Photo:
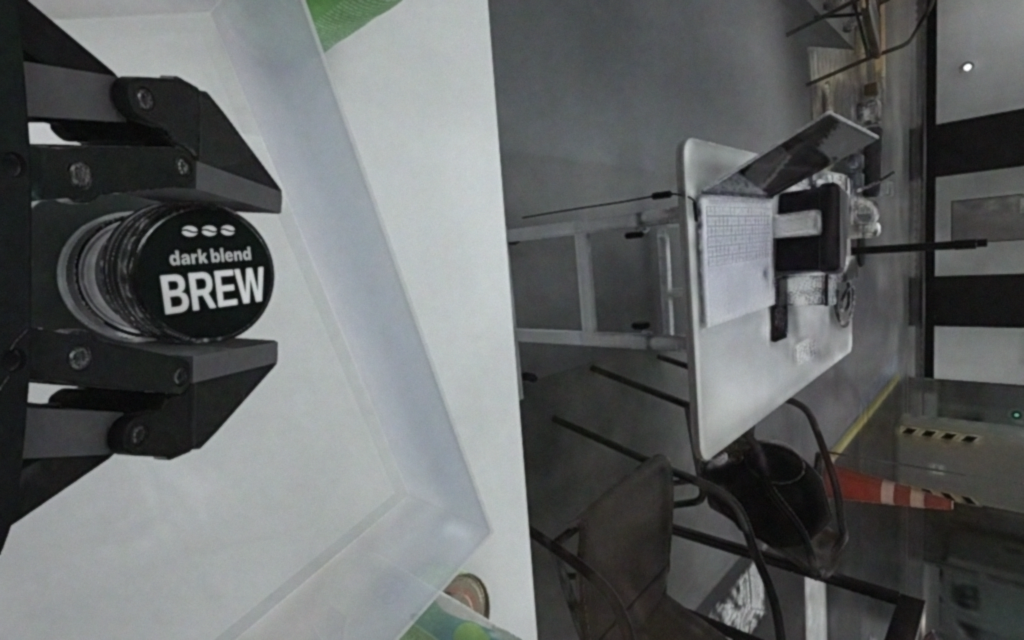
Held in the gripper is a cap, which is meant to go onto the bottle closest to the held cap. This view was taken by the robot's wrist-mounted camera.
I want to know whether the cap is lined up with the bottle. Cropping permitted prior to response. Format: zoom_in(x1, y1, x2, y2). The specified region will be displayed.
zoom_in(0, 140, 250, 390)
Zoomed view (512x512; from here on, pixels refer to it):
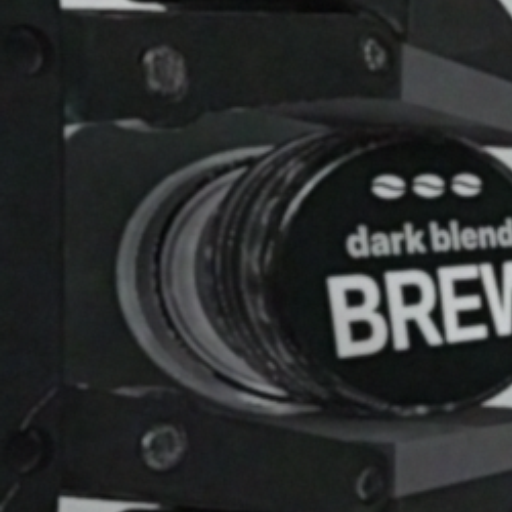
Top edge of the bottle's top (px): [336, 158]

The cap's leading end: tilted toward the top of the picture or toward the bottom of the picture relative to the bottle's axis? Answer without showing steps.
Up

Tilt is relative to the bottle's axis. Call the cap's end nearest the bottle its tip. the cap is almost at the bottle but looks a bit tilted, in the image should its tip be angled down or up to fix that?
its tip should be angled down.
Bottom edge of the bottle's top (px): [340, 392]
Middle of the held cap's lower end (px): [367, 272]
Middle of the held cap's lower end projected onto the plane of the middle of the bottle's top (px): [339, 276]
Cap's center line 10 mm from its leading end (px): [403, 273]
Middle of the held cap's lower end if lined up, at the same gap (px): [367, 272]
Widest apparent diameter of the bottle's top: 270 px
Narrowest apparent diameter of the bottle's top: 228 px
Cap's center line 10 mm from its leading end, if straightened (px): [391, 268]

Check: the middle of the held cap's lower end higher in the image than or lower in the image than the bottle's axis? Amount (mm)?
0 mm

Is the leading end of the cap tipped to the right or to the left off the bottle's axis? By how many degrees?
8 deg left

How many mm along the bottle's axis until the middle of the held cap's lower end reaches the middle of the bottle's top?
Can't tell exactly when looking along the axis: roughly 0 to 16 mm. A look from the side would settle it.
